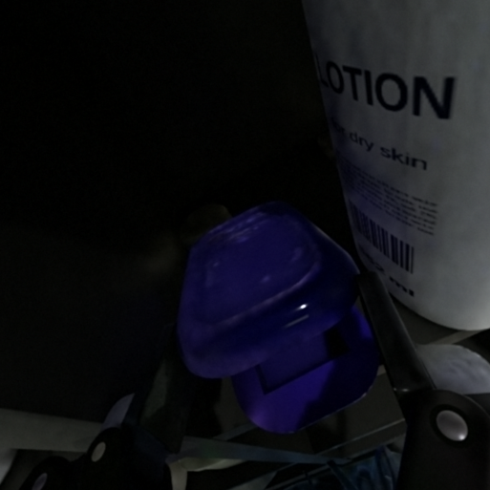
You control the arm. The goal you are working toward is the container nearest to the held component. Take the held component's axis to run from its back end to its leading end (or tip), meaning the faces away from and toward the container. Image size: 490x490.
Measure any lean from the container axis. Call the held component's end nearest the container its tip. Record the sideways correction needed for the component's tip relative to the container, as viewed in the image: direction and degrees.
Left, 5.1°
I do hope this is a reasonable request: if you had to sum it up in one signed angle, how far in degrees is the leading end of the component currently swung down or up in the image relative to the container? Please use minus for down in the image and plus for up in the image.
-23.6°
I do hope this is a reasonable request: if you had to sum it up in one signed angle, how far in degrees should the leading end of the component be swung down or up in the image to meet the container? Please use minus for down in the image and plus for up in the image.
+23.6°
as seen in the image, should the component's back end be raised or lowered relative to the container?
it should be lowered.
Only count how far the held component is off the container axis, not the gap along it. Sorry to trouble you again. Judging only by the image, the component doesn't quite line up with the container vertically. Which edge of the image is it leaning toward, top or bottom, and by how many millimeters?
Top, 4.5 mm
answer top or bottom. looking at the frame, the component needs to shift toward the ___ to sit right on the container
bottom
